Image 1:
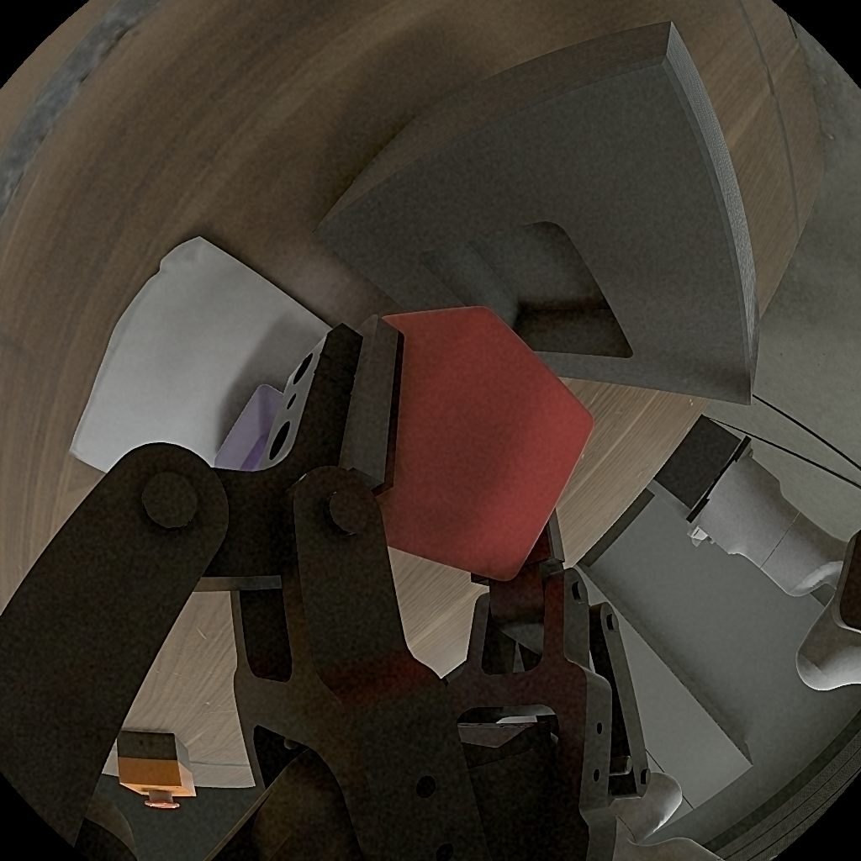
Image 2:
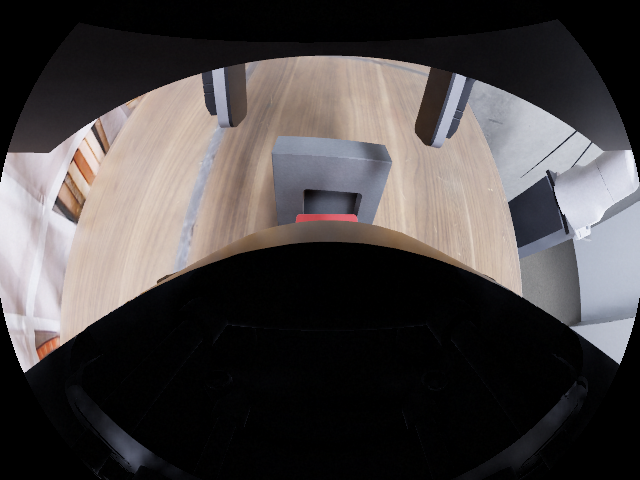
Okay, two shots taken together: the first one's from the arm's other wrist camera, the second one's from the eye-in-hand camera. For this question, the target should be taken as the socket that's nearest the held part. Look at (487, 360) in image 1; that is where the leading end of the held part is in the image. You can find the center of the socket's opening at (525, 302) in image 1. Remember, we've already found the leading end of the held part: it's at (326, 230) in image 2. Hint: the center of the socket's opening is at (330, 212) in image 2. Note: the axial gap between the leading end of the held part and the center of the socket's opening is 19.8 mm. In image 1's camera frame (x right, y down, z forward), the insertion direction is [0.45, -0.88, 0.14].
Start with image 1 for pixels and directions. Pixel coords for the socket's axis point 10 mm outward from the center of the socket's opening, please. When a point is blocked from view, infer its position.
(510, 333)
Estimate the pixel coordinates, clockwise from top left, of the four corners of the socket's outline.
(413, 255), (556, 218), (636, 359), (507, 349)
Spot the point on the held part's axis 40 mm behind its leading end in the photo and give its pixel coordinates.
(401, 516)
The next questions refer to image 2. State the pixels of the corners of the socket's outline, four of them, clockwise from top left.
(302, 188), (362, 193), (352, 232), (302, 229)
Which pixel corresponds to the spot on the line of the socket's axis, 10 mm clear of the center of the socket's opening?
(330, 221)
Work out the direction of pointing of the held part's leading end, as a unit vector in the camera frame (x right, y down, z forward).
[0.02, -0.82, 0.57]
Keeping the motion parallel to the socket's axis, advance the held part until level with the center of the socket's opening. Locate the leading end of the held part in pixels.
(326, 212)
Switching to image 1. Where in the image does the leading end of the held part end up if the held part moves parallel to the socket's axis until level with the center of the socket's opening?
(519, 294)
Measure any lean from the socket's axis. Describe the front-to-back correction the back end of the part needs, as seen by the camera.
Leaning toward the camera
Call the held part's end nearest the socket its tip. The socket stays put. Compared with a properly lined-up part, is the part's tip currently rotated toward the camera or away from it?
The tip is rotated 4° toward the camera.
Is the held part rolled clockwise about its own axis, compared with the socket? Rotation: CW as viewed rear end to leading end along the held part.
No
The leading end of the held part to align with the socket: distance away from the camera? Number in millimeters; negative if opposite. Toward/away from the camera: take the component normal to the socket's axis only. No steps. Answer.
1.9
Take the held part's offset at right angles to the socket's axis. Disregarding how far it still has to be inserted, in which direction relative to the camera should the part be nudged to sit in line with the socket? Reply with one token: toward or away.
away
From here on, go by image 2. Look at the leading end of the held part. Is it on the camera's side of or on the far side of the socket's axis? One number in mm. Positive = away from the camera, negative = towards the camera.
-0.3
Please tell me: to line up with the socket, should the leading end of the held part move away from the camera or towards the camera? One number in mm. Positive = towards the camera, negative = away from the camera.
-0.3
